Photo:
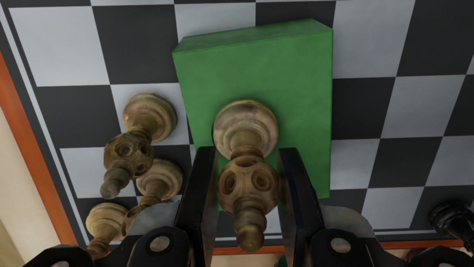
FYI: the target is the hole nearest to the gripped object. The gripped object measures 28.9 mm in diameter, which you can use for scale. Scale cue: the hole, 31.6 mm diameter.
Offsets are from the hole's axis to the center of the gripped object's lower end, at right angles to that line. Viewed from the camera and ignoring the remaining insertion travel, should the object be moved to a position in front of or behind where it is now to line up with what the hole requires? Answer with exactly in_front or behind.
behind
